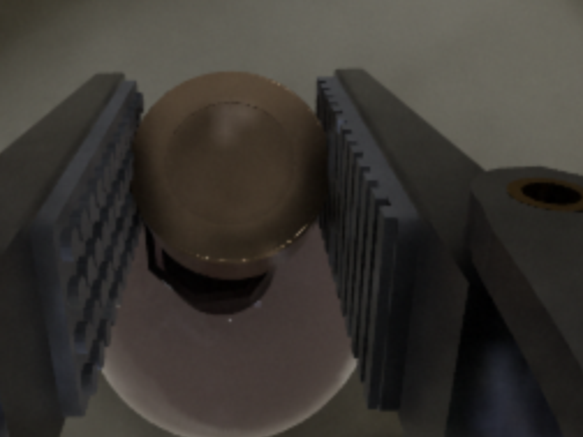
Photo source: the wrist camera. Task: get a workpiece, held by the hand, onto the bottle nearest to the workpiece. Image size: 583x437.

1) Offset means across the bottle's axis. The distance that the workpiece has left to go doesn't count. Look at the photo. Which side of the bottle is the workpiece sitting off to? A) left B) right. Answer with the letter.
B
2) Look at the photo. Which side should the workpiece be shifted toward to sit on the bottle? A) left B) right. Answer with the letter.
A
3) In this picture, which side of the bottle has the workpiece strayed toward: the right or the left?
It has strayed toward the right.
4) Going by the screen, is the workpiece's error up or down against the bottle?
The error is up on the screen.
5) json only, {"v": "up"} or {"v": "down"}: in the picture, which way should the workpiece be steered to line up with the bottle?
{"v": "down"}
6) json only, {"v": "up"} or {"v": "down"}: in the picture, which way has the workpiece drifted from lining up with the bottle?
{"v": "up"}
